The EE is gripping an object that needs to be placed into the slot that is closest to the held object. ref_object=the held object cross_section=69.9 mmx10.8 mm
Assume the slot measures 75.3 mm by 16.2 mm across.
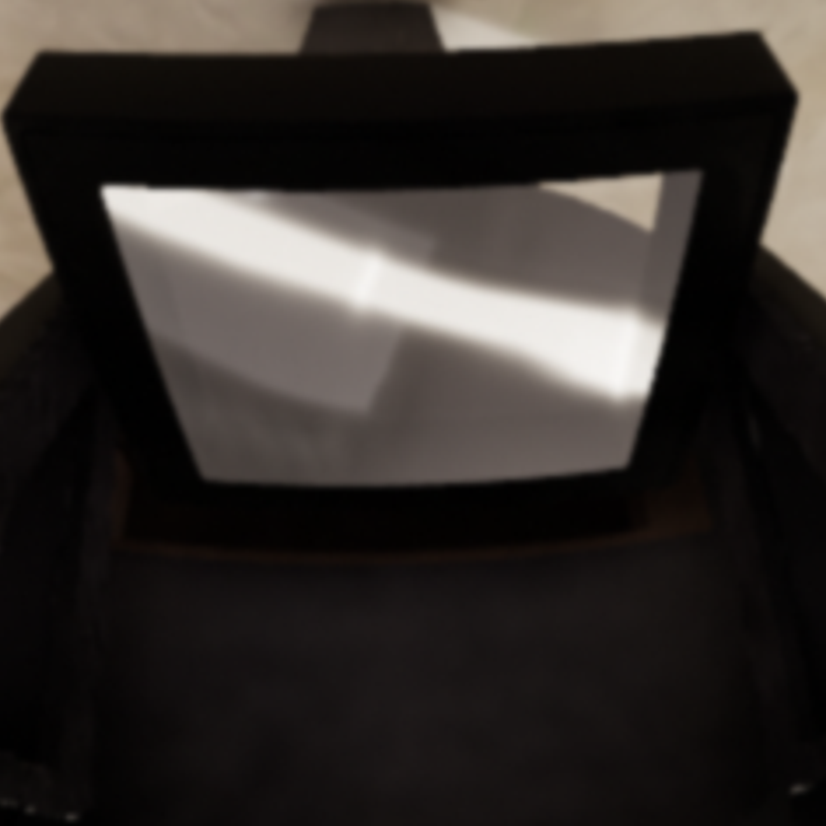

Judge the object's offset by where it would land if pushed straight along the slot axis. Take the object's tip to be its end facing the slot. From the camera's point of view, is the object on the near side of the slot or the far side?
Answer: The far side.
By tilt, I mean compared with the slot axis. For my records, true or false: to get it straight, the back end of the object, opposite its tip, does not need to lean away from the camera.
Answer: True
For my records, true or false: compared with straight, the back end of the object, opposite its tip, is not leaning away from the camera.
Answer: False
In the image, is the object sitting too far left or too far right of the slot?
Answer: Right
